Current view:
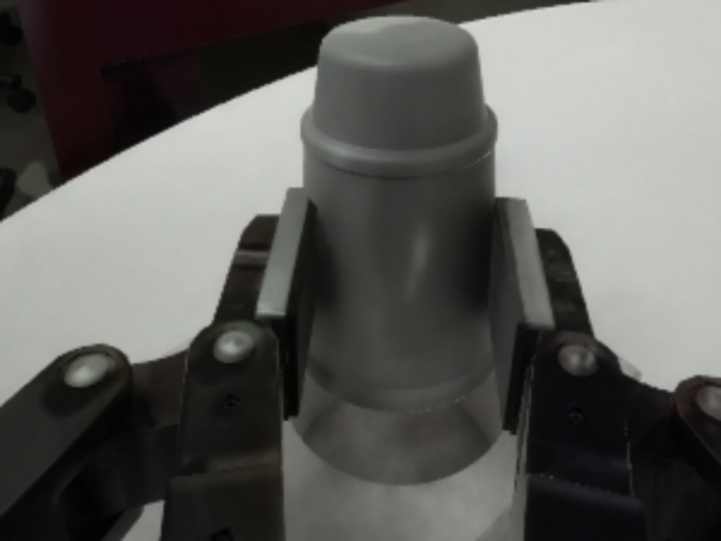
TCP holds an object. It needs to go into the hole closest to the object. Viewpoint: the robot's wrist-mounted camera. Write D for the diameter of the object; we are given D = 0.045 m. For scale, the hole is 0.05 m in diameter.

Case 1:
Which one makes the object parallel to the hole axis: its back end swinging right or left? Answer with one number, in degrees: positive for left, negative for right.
-1
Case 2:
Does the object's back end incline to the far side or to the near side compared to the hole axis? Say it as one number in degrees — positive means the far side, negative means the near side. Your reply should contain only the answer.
9
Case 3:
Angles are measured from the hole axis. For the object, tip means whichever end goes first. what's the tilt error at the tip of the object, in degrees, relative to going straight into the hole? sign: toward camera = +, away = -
+9°
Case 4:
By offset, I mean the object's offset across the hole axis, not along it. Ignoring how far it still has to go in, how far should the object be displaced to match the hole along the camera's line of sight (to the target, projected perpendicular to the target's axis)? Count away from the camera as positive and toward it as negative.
-4.2 mm
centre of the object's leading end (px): (398, 334)
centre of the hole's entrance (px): (398, 368)
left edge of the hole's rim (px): (282, 364)
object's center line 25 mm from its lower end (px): (400, 235)
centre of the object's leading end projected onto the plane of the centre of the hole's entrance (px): (398, 352)
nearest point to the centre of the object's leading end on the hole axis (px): (398, 351)
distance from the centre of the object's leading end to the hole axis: 4.2 mm
